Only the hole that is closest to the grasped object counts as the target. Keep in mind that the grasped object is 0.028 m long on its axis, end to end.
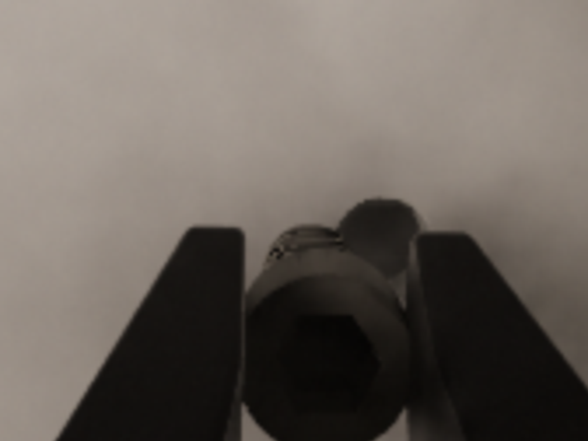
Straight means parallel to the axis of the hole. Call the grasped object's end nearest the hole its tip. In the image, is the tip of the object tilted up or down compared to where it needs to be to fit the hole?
up
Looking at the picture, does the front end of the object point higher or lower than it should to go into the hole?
higher
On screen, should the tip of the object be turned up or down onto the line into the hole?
down
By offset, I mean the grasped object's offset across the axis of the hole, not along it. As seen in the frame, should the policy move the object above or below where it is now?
Above
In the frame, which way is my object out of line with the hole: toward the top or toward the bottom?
bottom
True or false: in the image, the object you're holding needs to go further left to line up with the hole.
False
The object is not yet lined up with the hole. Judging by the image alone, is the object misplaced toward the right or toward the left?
Toward the left
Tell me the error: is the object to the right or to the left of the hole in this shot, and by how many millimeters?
To the left, 6.9 millimeters
